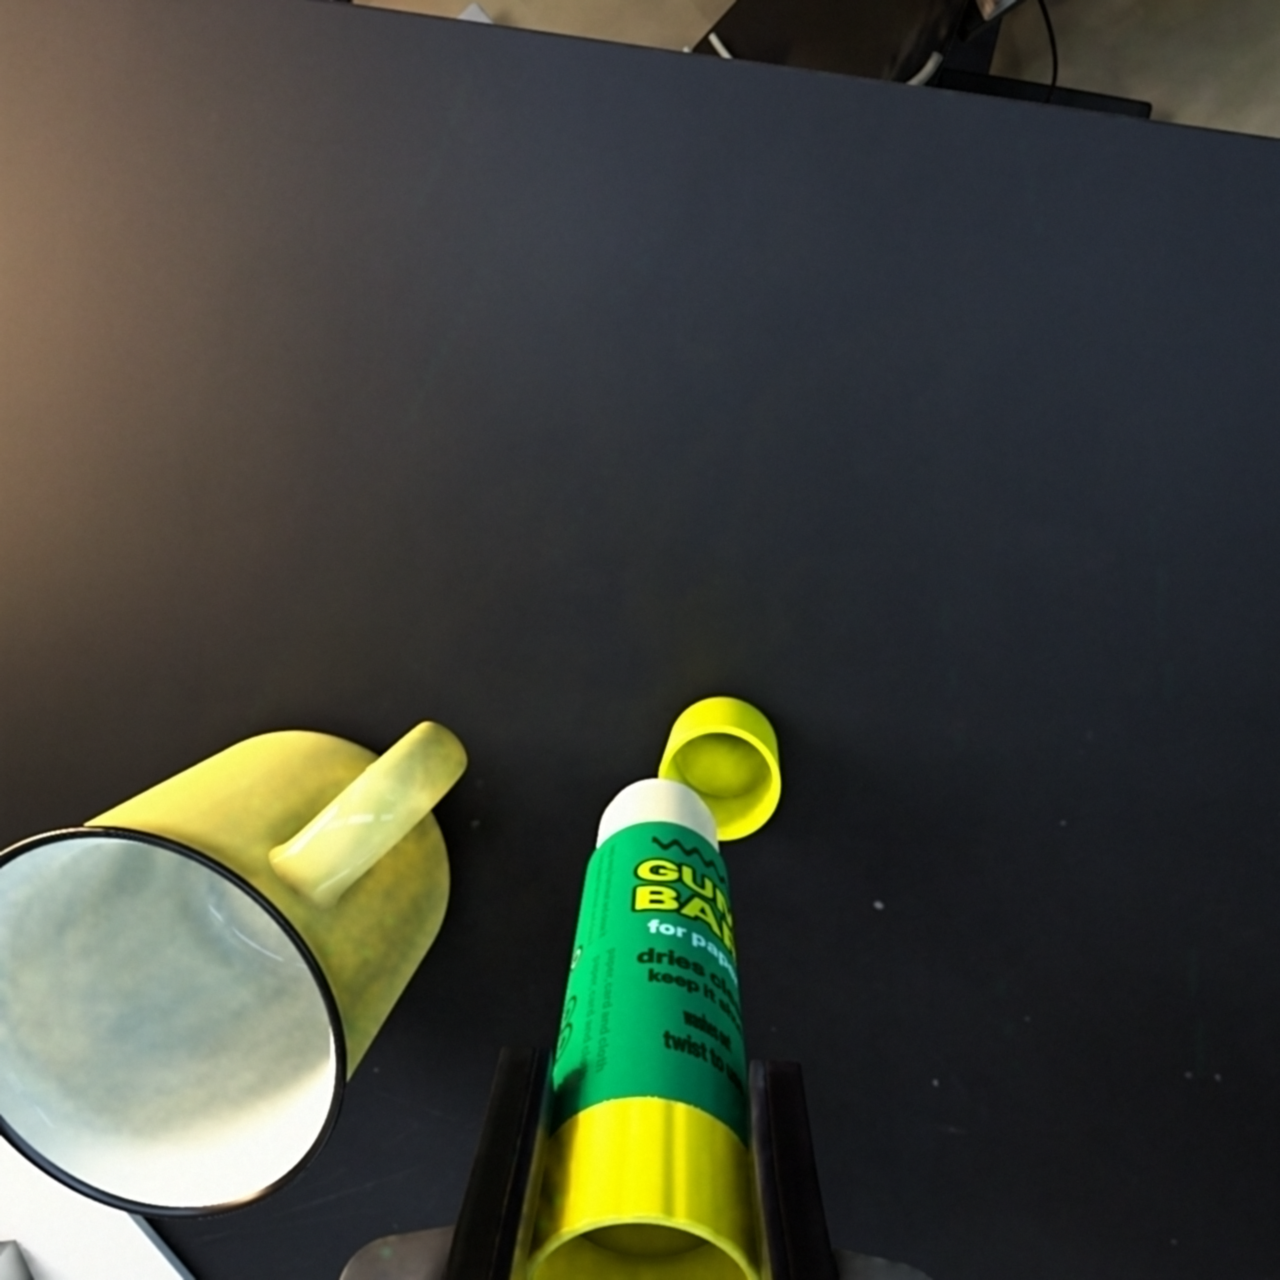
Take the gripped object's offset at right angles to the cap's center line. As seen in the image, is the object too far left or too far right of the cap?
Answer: Too far left
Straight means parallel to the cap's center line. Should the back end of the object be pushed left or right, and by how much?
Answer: Left, 6°
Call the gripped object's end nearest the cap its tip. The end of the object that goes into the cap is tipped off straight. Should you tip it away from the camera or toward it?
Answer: away
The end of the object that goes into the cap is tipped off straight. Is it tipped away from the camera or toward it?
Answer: toward
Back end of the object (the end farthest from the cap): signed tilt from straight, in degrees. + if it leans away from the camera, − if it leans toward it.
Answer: 5°
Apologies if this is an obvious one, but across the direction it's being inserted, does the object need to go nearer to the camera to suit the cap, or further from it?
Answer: nearer
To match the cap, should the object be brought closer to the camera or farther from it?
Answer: Closer
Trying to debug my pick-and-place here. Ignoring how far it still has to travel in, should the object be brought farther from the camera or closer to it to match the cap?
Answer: Closer
